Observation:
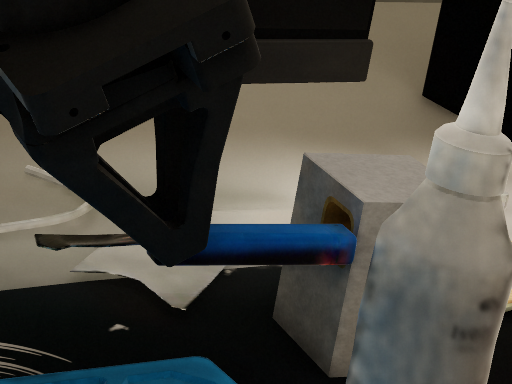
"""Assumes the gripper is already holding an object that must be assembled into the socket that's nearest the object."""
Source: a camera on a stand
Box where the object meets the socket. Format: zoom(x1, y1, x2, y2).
zoom(230, 160, 440, 370)
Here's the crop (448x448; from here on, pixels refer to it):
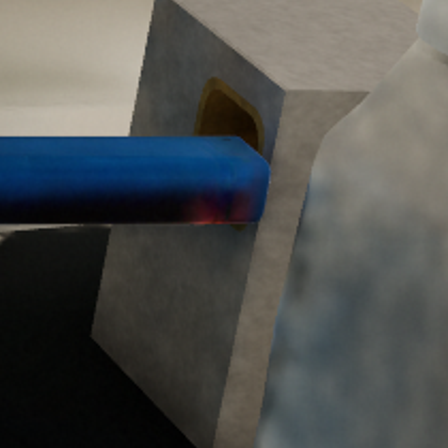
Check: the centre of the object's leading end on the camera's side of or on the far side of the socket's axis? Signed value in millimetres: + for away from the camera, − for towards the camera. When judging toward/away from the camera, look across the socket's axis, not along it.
-11
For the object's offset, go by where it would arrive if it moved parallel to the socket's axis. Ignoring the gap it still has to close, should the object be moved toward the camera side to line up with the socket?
No
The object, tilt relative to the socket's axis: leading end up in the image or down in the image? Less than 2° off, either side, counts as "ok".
ok
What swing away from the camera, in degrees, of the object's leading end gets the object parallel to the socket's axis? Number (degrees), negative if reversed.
-1
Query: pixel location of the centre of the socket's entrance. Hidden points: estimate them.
[225, 152]
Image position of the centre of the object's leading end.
[254, 179]
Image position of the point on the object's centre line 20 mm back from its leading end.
[142, 179]
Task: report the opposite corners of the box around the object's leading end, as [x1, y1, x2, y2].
[232, 137, 277, 221]
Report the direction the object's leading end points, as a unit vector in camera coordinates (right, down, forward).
[0.89, 0.01, 0.45]
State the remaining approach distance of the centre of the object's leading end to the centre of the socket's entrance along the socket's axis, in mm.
1 mm
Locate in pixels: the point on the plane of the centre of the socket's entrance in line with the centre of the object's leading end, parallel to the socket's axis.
[258, 179]
